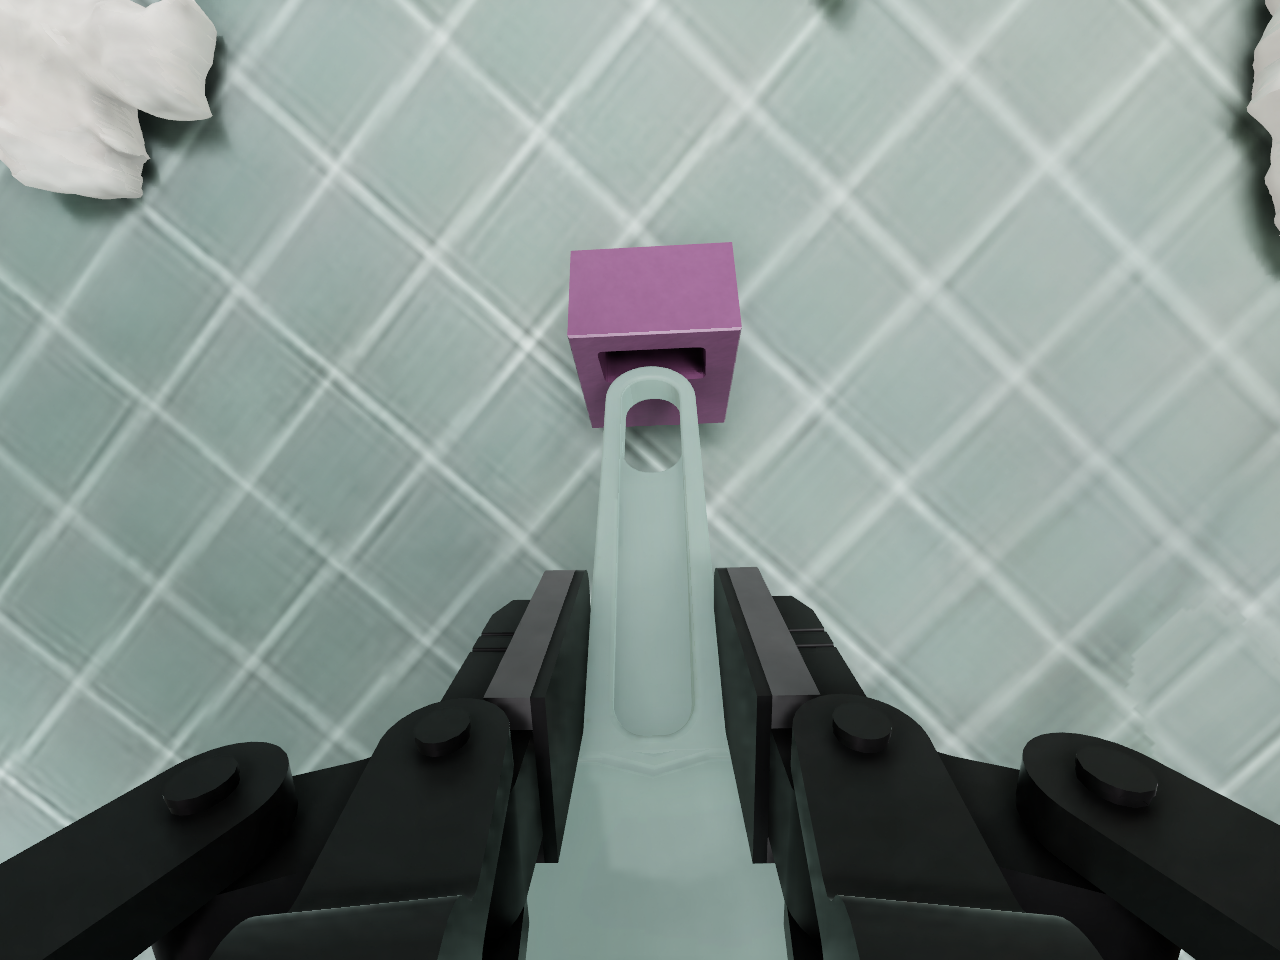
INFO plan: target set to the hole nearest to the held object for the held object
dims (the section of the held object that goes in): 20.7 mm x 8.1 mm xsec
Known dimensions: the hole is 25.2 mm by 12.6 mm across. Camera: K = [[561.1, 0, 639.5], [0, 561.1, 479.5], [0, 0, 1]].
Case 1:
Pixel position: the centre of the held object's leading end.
(652, 376)
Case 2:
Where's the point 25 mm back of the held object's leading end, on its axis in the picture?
(653, 460)
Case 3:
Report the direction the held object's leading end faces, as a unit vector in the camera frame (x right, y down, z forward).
[0.01, -0.83, 0.56]
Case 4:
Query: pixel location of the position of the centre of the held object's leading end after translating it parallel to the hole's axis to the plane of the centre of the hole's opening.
(652, 372)
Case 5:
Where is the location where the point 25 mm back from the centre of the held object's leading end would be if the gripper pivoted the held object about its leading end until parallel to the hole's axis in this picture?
(655, 471)
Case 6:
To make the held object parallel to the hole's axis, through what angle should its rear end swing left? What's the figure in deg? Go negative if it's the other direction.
-1
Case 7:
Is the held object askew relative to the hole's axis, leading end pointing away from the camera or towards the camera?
Away
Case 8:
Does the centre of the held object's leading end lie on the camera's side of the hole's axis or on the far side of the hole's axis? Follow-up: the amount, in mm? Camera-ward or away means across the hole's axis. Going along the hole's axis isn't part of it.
2.6 mm to the far side
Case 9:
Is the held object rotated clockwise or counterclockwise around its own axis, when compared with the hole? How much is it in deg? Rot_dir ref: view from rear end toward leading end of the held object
1 degree clockwise
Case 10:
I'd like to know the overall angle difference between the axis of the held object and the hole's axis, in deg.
10
